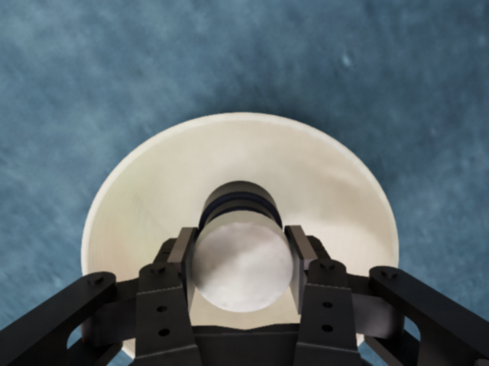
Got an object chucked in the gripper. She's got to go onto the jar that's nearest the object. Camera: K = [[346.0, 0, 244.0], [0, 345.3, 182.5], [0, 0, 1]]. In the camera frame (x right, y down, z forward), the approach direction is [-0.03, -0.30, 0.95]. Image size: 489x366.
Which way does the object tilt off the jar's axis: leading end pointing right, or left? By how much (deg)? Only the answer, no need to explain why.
0°
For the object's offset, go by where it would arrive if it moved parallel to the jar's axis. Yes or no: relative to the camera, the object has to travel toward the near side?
Yes
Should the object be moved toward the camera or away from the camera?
toward the camera
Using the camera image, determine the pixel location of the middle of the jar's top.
(241, 244)
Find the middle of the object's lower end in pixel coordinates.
(242, 254)
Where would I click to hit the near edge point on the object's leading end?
(240, 209)
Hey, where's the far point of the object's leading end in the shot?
(243, 294)
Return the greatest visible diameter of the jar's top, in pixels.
78 px
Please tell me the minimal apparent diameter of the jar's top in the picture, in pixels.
69 px
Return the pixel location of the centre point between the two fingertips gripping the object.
(241, 250)
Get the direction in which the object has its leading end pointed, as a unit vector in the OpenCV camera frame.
[-0.03, -0.29, 0.96]
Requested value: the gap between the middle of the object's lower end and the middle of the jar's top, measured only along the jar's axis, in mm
5.6 mm
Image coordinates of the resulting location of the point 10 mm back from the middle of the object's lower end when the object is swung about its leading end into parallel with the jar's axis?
(242, 266)
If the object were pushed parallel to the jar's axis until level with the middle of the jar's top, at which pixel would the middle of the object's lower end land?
(241, 247)
